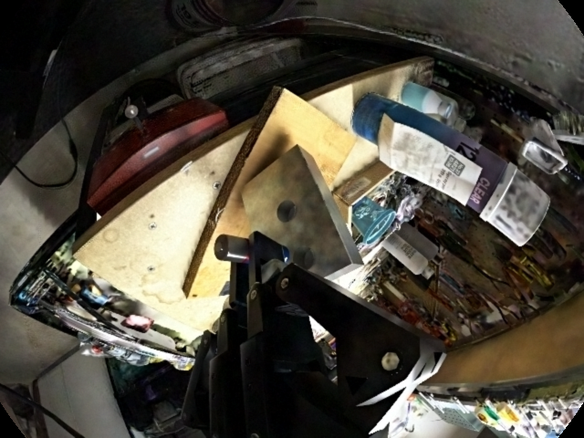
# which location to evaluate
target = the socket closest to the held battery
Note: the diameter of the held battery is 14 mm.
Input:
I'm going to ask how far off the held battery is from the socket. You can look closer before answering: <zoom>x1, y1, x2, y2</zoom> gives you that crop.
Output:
<zoom>210, 200, 340, 330</zoom>
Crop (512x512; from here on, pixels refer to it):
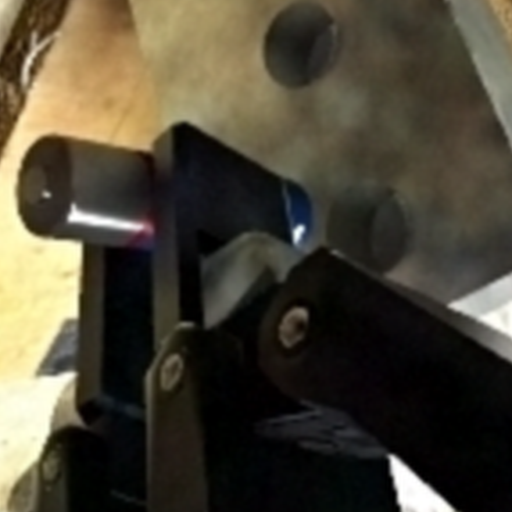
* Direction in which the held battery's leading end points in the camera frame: [0.61, 0.20, 0.76]
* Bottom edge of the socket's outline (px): (361, 278)
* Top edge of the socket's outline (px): (372, 180)
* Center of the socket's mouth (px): (367, 229)
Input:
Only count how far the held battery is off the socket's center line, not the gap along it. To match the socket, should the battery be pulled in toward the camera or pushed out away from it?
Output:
Pulled in
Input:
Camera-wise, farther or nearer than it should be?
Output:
Farther
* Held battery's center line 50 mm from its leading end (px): (35, 183)
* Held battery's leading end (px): (282, 219)
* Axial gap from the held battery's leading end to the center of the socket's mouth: 19.0 mm
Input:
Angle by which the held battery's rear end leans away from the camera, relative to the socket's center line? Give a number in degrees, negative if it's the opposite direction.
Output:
4
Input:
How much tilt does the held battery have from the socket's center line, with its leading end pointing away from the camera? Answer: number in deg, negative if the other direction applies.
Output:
-4
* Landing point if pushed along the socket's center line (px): (343, 226)
